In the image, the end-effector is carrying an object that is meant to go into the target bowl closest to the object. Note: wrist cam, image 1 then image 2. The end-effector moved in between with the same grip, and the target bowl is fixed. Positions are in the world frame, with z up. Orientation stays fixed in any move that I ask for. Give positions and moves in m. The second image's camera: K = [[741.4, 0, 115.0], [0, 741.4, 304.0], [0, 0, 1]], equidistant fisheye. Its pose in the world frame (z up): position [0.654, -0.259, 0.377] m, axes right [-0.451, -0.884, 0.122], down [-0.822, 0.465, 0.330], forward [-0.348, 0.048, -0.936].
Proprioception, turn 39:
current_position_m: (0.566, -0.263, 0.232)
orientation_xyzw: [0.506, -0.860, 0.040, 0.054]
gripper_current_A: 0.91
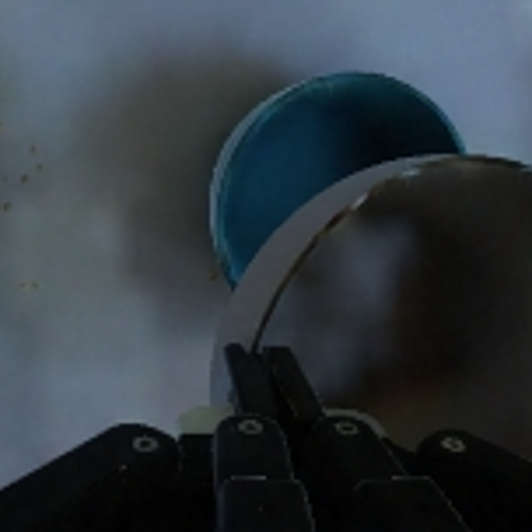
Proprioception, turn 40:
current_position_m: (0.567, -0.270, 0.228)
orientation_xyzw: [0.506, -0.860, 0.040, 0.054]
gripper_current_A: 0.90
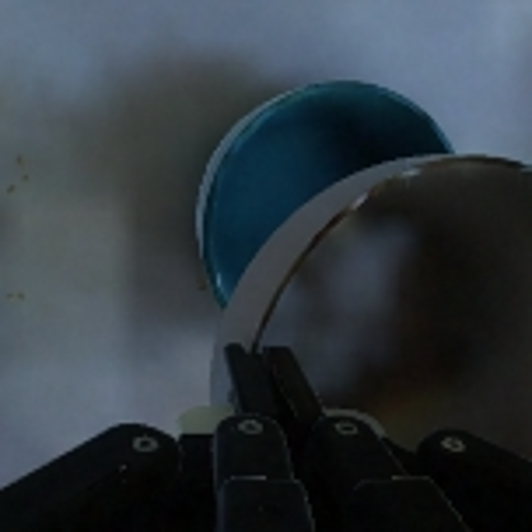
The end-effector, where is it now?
(0.567, -0.270, 0.228)

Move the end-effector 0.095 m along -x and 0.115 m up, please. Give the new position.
(0.472, -0.270, 0.343)
